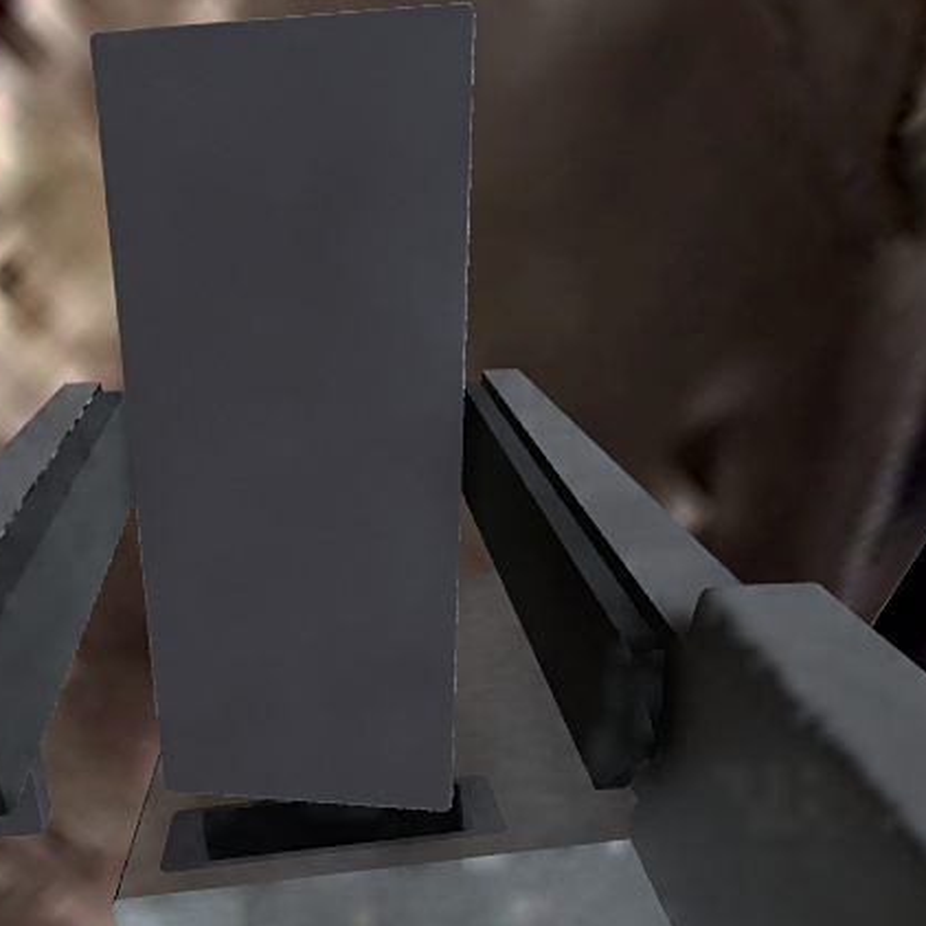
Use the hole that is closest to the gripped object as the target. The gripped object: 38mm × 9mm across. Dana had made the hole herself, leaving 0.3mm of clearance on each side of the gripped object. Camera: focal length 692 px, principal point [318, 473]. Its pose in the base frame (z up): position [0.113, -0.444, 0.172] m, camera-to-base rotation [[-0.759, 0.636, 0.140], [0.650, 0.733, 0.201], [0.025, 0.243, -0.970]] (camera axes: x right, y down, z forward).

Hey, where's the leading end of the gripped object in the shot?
[308, 780]
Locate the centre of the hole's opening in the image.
[331, 820]
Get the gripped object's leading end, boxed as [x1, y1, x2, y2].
[162, 750, 452, 815]
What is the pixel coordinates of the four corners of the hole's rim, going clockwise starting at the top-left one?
[201, 812], [459, 781], [474, 830], [190, 863]
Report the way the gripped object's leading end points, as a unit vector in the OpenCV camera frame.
[0.03, 0.96, 0.26]
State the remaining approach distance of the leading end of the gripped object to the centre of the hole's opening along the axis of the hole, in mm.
8.6 mm
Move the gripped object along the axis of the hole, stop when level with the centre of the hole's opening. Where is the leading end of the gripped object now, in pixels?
[315, 833]
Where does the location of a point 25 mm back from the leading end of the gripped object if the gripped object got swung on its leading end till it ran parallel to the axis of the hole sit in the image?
[284, 612]
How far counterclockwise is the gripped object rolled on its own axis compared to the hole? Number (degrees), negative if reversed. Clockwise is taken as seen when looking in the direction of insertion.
-9
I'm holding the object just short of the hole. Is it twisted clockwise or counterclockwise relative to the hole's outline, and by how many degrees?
Clockwise, 9 degrees.
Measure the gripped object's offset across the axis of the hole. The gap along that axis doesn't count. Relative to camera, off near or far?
Near
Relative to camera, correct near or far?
Far
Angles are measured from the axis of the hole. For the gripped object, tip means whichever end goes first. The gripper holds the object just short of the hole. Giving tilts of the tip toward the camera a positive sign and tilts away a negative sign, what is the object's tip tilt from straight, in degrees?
-2°
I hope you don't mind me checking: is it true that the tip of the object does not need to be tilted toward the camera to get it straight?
No
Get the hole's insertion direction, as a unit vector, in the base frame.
[0.56, 0.83, 0.00]
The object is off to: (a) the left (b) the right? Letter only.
a
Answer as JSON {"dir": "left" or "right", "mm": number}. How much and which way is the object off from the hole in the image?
{"dir": "left", "mm": 2.4}
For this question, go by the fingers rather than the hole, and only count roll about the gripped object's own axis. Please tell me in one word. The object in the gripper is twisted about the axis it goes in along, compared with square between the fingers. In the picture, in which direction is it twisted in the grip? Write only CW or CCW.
CW
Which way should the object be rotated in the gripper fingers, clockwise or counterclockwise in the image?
Counterclockwise
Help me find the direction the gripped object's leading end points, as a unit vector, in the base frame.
[0.63, 0.78, -0.02]
